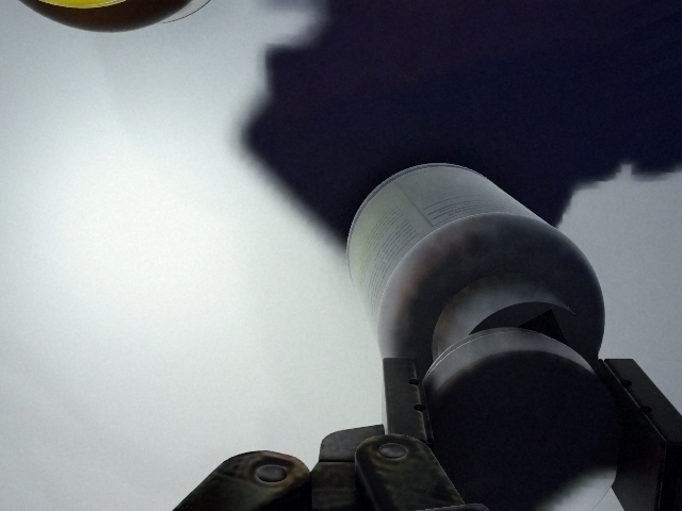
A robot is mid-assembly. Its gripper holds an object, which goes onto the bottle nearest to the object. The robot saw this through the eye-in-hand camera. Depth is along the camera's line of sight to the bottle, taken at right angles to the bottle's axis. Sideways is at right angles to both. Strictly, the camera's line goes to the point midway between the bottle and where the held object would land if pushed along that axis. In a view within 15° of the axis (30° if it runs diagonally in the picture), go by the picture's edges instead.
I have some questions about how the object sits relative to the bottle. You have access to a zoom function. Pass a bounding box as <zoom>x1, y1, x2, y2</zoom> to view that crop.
<zoom>310, 171, 650, 511</zoom>
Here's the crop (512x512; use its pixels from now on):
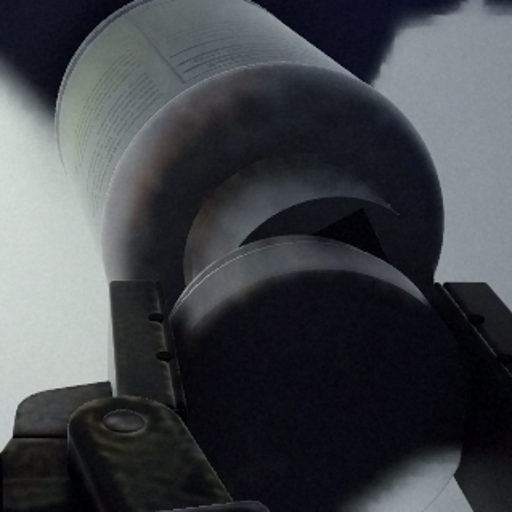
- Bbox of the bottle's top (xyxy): [214, 195, 434, 402]
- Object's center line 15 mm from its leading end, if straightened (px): [327, 416]
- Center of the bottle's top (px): [325, 302]

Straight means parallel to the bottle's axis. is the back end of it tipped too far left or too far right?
left

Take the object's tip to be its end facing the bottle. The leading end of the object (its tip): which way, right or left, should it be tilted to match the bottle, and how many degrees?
Left, 4°

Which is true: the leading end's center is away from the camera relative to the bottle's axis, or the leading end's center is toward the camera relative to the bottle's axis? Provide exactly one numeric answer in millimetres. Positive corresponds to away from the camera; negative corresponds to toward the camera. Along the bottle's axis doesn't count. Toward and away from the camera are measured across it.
1.1
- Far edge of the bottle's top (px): [379, 381]
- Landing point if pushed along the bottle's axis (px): [279, 340]
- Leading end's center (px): [291, 359]

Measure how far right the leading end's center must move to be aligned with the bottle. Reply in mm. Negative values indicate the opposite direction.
8.4

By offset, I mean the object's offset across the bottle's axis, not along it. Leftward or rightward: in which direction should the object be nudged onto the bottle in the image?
Rightward
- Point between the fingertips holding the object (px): [290, 346]
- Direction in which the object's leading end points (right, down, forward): [0.02, -0.25, 0.97]
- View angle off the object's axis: 27°

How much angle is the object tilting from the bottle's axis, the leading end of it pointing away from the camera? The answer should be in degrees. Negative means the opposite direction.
7

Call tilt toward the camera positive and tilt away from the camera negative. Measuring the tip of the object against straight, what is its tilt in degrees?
-7°
